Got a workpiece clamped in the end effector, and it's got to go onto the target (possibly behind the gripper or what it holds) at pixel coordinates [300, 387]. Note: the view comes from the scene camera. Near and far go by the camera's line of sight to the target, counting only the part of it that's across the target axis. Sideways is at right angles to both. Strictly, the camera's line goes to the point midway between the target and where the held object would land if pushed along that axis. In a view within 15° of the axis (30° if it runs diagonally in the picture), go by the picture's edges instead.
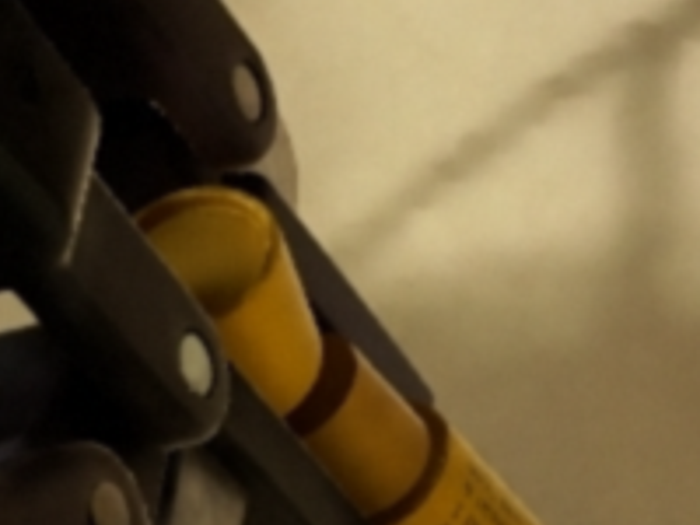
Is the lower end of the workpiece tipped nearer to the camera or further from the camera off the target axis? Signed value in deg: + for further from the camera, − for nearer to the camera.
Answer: 12
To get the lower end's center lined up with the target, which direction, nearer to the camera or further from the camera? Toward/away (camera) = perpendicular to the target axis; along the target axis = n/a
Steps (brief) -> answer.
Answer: Lower end at [237, 367], target at [300, 387]
Gap along the axis ≈ 4.9 mm
Pushed straight on, it lands at [267, 398]
Its miss has a component of 15.5 px further from the camera
Scale that way ≈ 7.25 px/mm
Offset = 15.5 / 7.25 = 2.1 mm
Answer: Nearer
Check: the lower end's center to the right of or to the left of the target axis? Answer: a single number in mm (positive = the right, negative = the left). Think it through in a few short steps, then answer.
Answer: Lower end at [237, 367], target at [300, 387]
Gap along the axis ≈ 4.9 mm
Pushed straight on, it lands at [267, 398]
Its miss has a component of 31.0 px to the left
Scale that way ≈ 11.33 px/mm
Offset = 31.0 / 11.33 = 2.7 mm
Answer: -2.7
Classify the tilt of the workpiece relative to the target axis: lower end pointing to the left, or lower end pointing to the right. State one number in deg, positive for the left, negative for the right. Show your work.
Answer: Lower end at [237, 367]
10 mm back along its center line: [206, 295]
If it were straight, that would be at [172, 301]
The difference has a component of 28.9 px to the right
At about 11.9 px/mm, that's 28.9 / 11.9 = 2.4 mm
Its rear end leans asin(2.4 / 10) = 14° that way, so its lower end points to the left
Answer: 14
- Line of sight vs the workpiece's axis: 41 degrees
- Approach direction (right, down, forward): [0.55, 0.50, 0.67]
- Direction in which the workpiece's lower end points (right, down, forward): [0.26, 0.53, 0.80]
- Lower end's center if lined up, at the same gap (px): [270, 356]
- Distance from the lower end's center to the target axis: 3.5 mm
